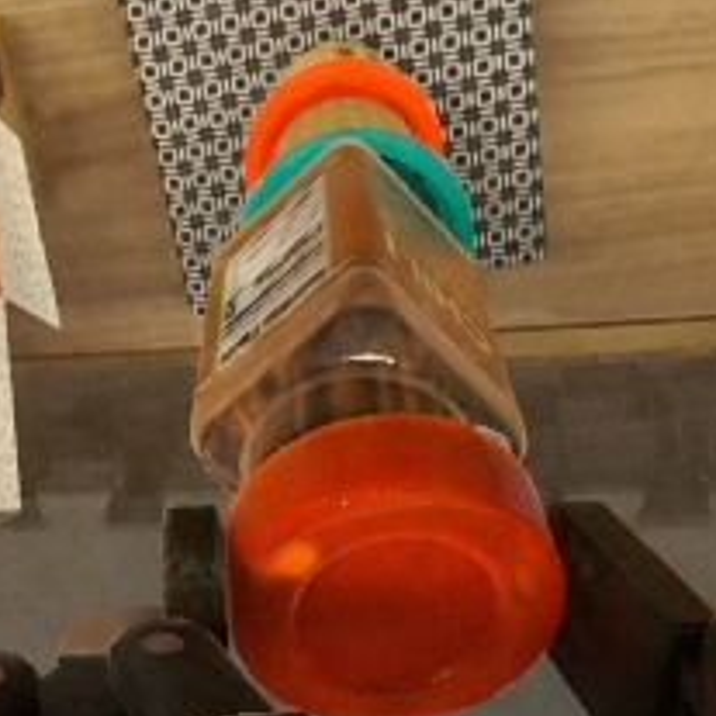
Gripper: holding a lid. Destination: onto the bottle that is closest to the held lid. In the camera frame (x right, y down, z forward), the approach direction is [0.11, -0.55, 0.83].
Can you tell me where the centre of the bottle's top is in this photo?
(362, 523)
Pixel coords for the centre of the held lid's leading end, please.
(378, 542)
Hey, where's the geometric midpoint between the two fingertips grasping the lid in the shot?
(374, 560)
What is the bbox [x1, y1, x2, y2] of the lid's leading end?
[219, 411, 539, 653]
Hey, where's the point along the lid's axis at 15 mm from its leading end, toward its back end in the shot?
(396, 618)
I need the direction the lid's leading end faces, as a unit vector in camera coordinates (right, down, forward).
[0.00, -0.64, 0.77]
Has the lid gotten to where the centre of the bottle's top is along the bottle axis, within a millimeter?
No
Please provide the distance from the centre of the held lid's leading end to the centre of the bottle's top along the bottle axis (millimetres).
12 mm
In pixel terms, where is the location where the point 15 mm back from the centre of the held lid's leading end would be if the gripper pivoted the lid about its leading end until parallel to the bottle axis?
(385, 608)
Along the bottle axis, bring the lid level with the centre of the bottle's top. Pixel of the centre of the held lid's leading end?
(373, 495)
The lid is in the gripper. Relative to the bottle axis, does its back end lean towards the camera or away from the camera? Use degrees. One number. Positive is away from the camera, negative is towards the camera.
7
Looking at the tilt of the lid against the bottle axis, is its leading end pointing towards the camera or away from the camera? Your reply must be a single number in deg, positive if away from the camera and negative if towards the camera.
-7
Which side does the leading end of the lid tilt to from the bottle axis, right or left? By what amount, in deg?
Left, 5°
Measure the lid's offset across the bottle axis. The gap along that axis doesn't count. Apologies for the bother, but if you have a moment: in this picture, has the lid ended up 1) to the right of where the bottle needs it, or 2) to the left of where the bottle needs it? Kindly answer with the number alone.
1
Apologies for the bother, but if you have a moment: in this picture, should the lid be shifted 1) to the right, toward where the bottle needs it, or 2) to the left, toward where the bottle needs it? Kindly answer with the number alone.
2
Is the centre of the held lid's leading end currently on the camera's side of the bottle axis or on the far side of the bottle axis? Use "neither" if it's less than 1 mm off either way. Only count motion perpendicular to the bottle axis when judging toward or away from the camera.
Camera's side
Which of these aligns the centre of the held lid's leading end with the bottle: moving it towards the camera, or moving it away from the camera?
Away
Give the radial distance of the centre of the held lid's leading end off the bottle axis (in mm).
5 mm
